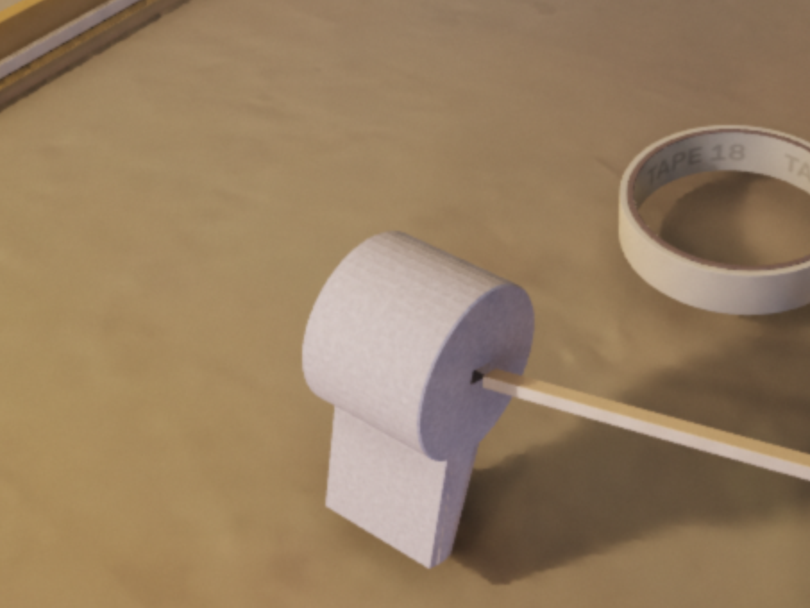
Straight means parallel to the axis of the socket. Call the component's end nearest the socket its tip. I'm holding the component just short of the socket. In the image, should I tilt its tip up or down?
Up
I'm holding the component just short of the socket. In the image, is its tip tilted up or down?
Down
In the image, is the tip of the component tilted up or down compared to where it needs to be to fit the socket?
down
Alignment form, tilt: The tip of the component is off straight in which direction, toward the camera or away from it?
The tip is off straight by 5° away from the camera.
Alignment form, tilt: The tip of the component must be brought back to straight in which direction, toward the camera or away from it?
The tip must be brought back 5° toward the camera.
